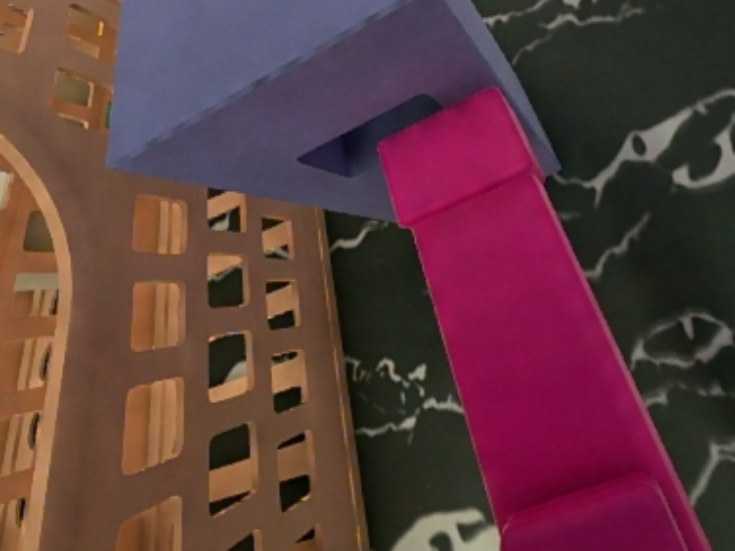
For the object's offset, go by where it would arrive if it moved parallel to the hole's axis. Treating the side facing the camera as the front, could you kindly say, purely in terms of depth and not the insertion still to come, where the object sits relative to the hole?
In front of it
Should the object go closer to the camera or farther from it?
Farther
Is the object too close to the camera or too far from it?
Too close
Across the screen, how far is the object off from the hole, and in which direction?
12.4 mm to the right
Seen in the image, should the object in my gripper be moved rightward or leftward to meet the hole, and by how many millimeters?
Leftward, 12.4 mm
